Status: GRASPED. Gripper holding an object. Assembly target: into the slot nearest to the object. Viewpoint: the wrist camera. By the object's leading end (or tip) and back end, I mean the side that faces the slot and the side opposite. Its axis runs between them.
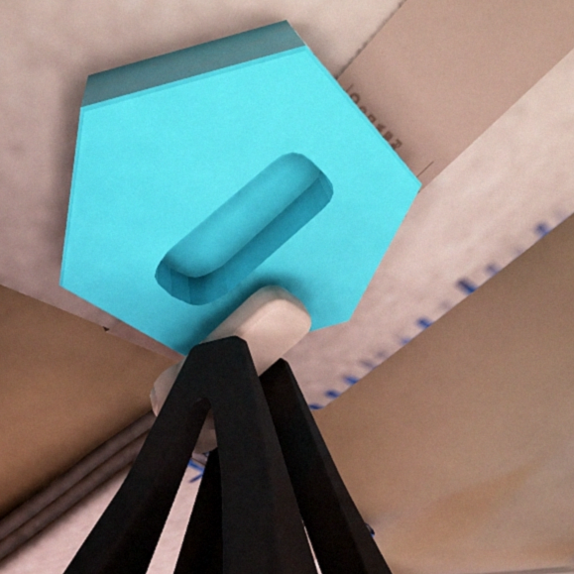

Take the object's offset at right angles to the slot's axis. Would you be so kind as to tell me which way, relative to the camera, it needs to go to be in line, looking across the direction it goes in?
Toward the camera

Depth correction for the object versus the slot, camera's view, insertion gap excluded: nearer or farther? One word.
nearer

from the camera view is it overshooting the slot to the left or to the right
to the left

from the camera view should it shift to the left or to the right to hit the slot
to the right

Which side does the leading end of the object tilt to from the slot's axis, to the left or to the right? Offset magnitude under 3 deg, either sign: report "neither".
left

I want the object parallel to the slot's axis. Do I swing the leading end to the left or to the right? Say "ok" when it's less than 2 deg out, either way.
right
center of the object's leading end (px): (224, 348)
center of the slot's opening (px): (241, 236)
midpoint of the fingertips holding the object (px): (241, 351)
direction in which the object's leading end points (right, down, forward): [-0.31, -0.60, 0.74]
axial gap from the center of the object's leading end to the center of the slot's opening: 6 mm
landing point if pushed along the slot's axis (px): (221, 332)
